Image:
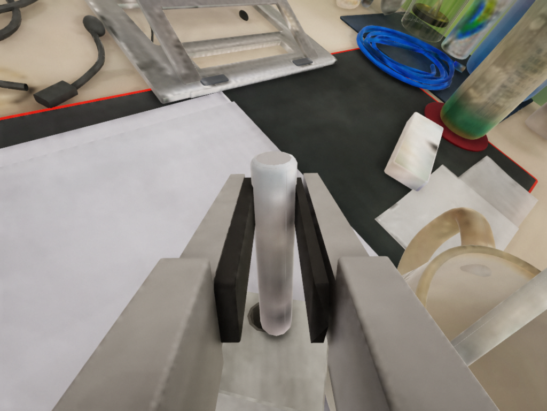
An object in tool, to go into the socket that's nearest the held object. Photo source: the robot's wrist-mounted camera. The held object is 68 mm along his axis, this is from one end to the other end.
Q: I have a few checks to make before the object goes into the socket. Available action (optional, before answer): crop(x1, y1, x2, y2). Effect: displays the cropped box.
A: crop(180, 190, 380, 390)
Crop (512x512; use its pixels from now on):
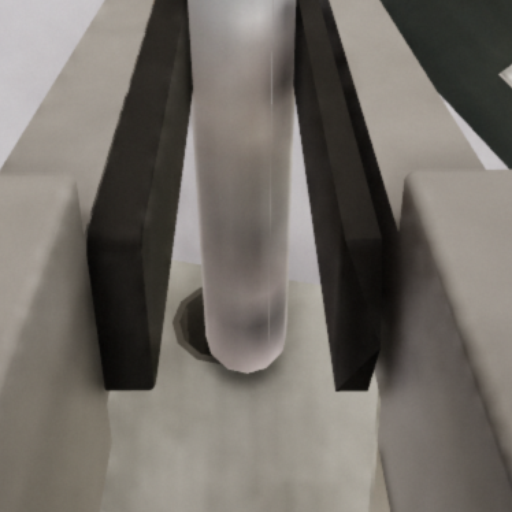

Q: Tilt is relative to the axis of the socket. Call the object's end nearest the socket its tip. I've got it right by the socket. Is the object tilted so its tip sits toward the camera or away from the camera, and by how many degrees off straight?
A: Tip away from the camera, 7°

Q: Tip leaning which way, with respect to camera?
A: Away from the camera.

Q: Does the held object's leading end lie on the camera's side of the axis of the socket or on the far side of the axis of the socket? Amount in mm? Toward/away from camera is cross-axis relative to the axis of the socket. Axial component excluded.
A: Camera's side, 8 mm

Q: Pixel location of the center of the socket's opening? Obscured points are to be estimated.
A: (224, 320)

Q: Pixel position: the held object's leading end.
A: (246, 340)

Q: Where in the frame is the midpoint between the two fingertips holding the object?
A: (241, 15)

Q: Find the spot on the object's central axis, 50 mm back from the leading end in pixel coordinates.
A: (242, 64)

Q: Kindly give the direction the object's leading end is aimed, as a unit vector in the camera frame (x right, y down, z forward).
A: [0.01, 0.84, 0.54]

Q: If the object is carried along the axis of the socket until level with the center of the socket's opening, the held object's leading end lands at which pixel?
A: (246, 363)

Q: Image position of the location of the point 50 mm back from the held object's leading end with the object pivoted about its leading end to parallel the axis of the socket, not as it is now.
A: (243, 38)

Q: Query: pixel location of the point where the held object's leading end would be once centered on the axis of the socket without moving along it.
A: (224, 298)
